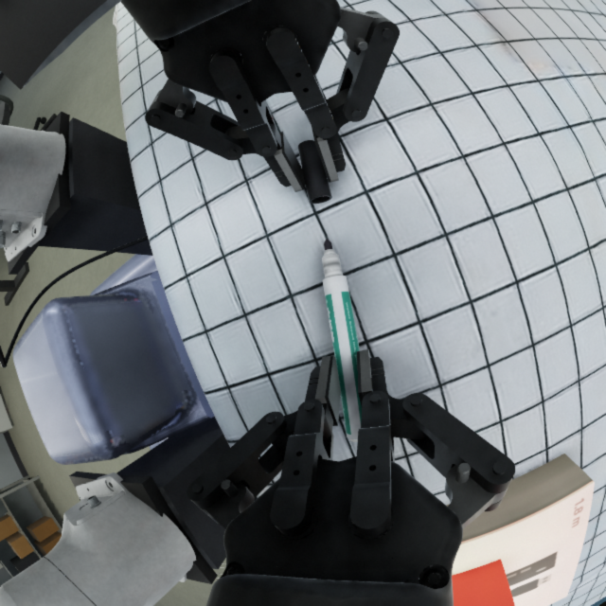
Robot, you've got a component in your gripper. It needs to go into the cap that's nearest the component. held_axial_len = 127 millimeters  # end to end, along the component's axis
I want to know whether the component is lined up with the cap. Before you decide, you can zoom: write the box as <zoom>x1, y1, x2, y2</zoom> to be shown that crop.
<zoom>260, 140, 390, 270</zoom>
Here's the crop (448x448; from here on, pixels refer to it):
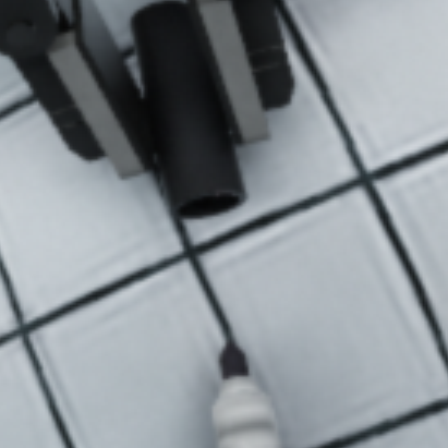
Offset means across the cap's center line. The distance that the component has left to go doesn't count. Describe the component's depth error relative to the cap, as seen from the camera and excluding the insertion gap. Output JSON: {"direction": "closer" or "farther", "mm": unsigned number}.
{"direction": "closer", "mm": 5.0}
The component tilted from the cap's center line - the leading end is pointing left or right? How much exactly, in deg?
right, 1.4 degrees
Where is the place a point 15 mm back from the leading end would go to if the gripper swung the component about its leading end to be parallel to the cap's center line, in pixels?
(246, 420)
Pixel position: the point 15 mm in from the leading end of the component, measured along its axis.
(244, 418)
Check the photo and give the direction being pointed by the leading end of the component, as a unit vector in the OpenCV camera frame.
[-0.16, -0.98, 0.13]
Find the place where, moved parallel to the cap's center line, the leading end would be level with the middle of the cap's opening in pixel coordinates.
(196, 200)
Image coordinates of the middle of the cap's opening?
(208, 205)
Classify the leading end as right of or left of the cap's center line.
left
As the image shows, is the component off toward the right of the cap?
No
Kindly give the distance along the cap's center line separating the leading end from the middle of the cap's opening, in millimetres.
28.0 mm
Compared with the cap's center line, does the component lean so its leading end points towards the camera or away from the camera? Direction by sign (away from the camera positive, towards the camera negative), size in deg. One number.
8.5
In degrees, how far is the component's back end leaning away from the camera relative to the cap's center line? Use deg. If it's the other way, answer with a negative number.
-8.5
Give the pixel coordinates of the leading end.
(229, 341)
